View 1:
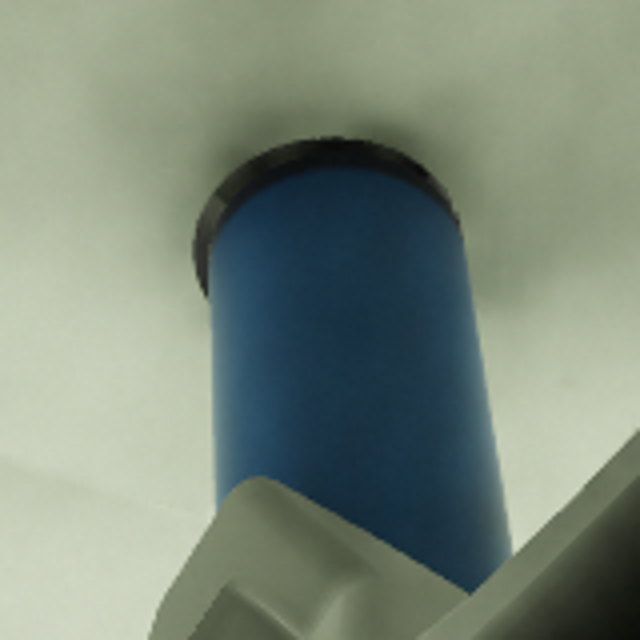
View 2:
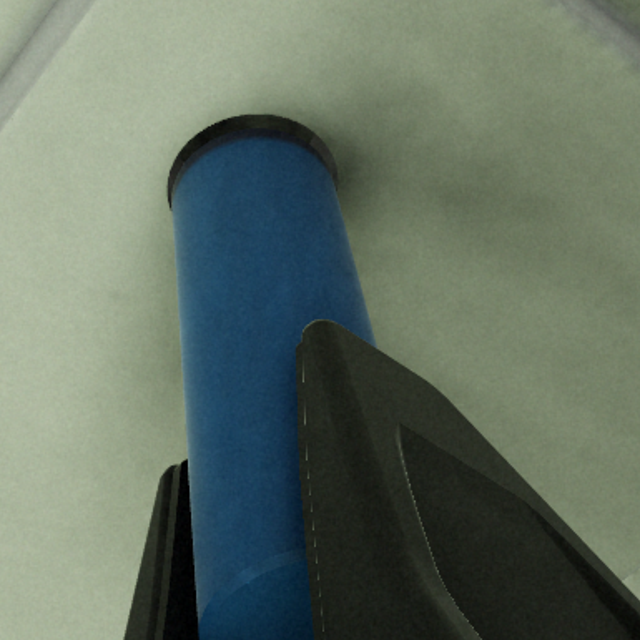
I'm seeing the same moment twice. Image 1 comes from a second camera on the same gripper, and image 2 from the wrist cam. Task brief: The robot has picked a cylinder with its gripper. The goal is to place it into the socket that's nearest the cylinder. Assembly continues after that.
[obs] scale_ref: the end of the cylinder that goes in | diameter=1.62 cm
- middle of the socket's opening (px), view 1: (327, 251)
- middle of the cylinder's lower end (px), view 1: (336, 255)
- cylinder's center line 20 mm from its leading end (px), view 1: (353, 459)
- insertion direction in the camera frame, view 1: [-0.02, -0.58, 0.81]
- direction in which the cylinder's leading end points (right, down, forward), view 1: [-0.01, -0.58, 0.81]
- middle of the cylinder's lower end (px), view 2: (252, 195)
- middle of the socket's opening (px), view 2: (253, 188)
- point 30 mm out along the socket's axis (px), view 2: (288, 404)
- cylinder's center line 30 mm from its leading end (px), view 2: (289, 411)
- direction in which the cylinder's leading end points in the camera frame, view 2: [-0.10, -0.58, 0.81]
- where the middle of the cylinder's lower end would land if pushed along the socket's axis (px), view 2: (252, 192)
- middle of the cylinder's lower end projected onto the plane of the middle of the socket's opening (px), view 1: (335, 250)
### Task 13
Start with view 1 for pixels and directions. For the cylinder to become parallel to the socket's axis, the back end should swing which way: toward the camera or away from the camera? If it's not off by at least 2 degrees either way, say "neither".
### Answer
neither
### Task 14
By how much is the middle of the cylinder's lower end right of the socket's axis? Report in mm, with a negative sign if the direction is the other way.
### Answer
1
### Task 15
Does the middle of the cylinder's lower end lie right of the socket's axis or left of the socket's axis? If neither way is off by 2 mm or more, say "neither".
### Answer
neither
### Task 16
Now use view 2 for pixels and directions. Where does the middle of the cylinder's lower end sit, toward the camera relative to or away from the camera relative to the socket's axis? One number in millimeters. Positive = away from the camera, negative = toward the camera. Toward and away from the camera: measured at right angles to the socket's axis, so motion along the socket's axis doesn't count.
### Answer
0
